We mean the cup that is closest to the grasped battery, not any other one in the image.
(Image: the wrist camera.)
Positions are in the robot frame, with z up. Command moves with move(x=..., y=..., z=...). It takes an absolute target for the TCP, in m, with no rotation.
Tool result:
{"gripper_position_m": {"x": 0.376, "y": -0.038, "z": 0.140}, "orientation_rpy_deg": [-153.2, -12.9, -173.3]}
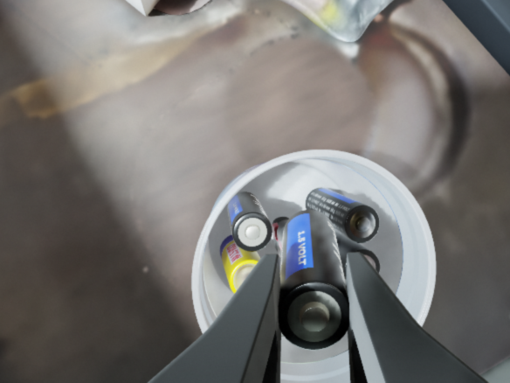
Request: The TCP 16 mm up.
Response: move(x=0.376, y=-0.038, z=0.156)
